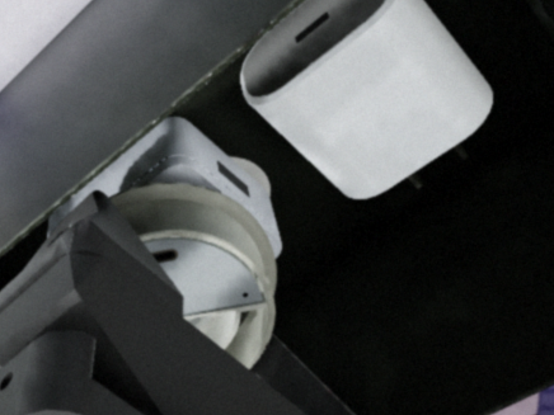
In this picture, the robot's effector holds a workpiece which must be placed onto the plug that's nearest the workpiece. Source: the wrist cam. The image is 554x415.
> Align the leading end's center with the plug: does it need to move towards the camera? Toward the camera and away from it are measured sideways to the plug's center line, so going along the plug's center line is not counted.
No
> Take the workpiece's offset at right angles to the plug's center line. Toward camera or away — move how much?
3 mm away from the camera.
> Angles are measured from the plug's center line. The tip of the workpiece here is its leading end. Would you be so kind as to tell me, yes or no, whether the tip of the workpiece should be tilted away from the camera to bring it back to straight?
No
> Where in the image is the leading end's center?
(165, 280)
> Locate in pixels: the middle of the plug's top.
(162, 262)
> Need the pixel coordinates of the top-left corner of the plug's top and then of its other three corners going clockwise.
(34, 273), (180, 155), (292, 250), (148, 346)
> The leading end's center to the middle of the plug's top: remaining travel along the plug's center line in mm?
10 mm
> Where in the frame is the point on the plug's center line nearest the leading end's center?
(164, 288)
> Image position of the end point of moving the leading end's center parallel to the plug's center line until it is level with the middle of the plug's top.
(163, 254)
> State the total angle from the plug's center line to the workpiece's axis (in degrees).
12 deg
